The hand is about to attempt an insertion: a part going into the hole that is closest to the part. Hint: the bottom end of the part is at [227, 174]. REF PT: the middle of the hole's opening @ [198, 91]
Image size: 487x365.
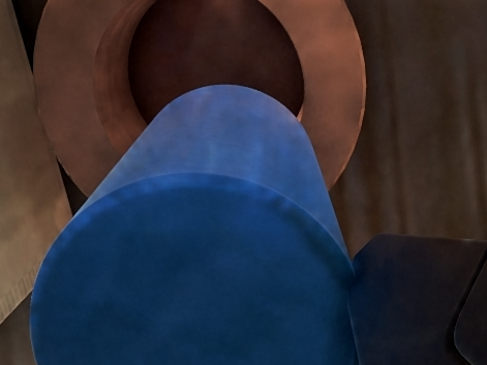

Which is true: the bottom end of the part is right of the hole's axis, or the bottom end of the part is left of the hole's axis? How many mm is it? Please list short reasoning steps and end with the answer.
Leading end at [227, 174], hole at [198, 91]
Gap along the axis ≈ 3.9 mm
Pushed straight in, it lands at [230, 168]
Its miss has a component of 29.1 px right
Scale that way ≈ 5.95 px/mm
Offset = 29.1 / 5.95 = 4.9 mm
Final answer: right, 4.9 mm
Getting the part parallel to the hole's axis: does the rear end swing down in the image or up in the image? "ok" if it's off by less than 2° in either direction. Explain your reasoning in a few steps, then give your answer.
Leading end at [227, 174]
50 mm back along its center line: [204, 292]
If it were straight, that would be at [165, 299]
The difference has a component of 6.7 px up in the image
At about 9.14 px/mm, that's 6.7 / 9.14 = 0.7 mm
Its rear end leans asin(0.7 / 50) = 1° that way, so its leading end points down in the image
Final answer: ok
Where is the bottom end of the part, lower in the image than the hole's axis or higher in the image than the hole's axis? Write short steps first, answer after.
Leading end at [227, 174], hole at [198, 91]
Gap along the axis ≈ 3.9 mm
Pushed straight in, it lands at [230, 168]
Its miss has a component of 77.2 px down in the image
Scale that way ≈ 5.95 px/mm
Offset = 77.2 / 5.95 = 13.0 mm
Final answer: lower
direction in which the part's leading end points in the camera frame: [-0.04, -0.33, 0.94]
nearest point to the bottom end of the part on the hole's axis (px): [194, 95]
